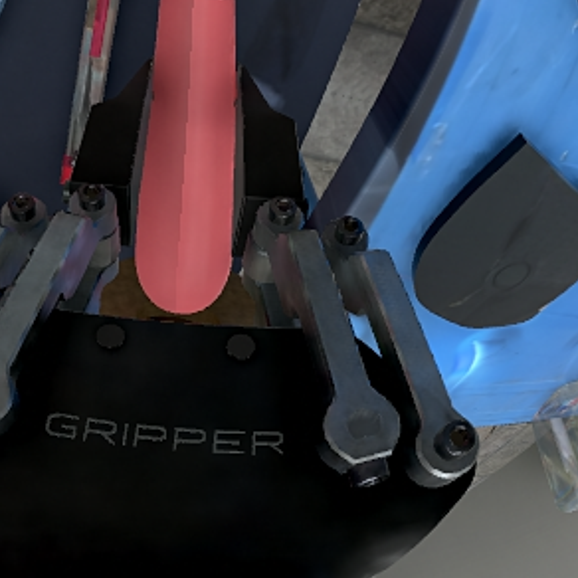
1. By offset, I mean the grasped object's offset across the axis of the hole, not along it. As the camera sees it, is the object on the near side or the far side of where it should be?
the far side

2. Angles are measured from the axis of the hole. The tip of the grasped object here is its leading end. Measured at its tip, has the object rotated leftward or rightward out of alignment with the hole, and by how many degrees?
Rightward, 10°

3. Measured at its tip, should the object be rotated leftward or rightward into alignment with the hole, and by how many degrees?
Leftward, 10°

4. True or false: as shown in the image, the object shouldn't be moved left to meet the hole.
True

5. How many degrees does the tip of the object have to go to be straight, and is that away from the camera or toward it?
10°, away from the camera

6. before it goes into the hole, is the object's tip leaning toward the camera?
yes
